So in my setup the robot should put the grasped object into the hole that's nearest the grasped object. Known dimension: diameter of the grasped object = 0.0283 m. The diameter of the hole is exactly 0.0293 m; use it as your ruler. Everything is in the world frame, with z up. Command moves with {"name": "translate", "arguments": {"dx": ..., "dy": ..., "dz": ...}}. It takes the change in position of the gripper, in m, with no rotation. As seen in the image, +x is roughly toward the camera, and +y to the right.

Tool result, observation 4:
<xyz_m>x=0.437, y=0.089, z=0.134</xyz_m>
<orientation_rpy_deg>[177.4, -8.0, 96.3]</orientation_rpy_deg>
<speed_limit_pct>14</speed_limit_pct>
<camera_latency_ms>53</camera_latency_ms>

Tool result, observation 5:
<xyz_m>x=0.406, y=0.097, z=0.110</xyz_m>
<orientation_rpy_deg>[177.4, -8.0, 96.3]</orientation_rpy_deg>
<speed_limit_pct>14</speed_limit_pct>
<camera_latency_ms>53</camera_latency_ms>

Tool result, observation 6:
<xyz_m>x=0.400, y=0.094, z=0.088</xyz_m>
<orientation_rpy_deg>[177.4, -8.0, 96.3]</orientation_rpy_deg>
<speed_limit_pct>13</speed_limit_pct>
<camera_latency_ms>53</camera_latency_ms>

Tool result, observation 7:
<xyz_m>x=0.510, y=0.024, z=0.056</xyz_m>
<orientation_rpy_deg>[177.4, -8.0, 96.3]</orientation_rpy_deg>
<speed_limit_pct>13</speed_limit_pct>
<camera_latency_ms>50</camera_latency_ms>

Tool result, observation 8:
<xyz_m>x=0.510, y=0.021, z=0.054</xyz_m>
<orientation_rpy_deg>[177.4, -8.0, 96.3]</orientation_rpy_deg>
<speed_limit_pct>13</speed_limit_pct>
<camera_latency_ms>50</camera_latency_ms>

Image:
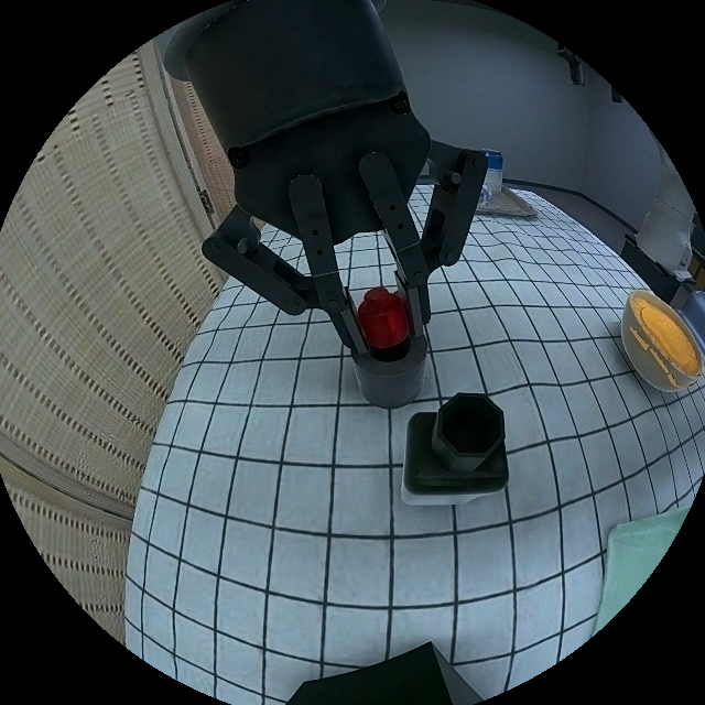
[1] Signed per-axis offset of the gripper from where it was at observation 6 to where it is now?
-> x=0.110, y=-0.073, z=-0.034
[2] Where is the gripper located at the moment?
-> x=0.510, y=0.021, z=0.054
